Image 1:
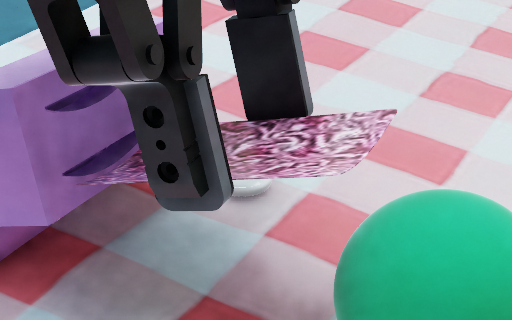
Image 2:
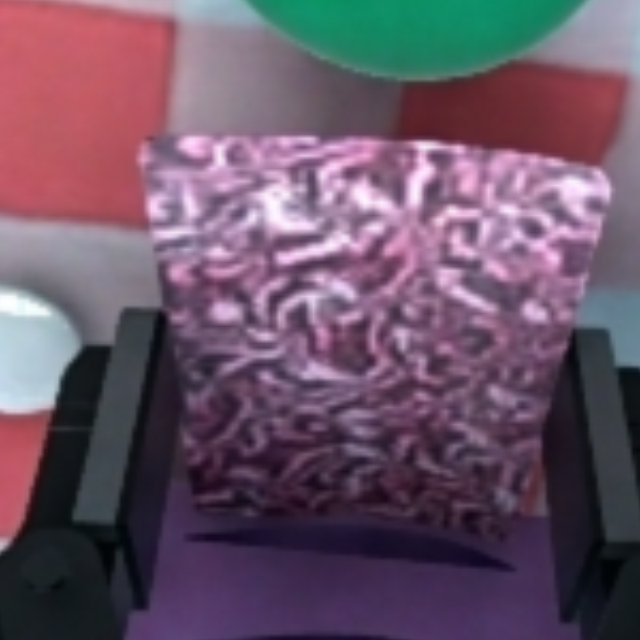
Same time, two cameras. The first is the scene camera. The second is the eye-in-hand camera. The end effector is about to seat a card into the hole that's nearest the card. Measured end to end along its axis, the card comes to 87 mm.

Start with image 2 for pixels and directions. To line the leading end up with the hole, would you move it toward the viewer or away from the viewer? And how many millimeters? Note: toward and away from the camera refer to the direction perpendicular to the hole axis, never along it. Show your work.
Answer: Image 2: leading end at [353, 522], hole at [350, 539]
Image 1: leading end at [122, 158], hole at [117, 150]
Let g be the gap along the axis, d the offset away from image 2's camera, and s the offset to the right in image 2
s ≈ 0.4 mm
In image 2 it looks 3.0 mm out along the axis: 0.5 g + 0.87 d = 3.0
In image 1 it looks 1.4 mm out along the axis: 0.81 g + 0.19 d - 0.55 s = 1.4
Solving: g = 1.4 mm, d = 2.7 mm
So: Toward, 2.7 mm

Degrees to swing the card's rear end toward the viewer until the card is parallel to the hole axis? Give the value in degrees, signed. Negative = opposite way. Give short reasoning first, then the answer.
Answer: Leading end at [353, 522]
50 mm back along its center line: [364, 343]
If it were straight, that would be at [368, 343]
The difference has a component of 0.4 px toward the viewer
At about 5.34 px/mm, that's 0.4 / 5.34 = 0.1 mm
Its rear end leans asin(0.1 / 50) = 0° that way
So: 0
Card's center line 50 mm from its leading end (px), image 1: [258, 150]
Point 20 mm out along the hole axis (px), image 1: [169, 147]
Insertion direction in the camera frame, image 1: [-0.88, 0.04, 0.47]
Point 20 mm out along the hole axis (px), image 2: [355, 478]
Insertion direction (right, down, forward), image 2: [-0.06, 0.64, 0.76]
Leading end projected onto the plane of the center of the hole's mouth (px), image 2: [353, 526]
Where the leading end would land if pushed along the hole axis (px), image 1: [119, 158]
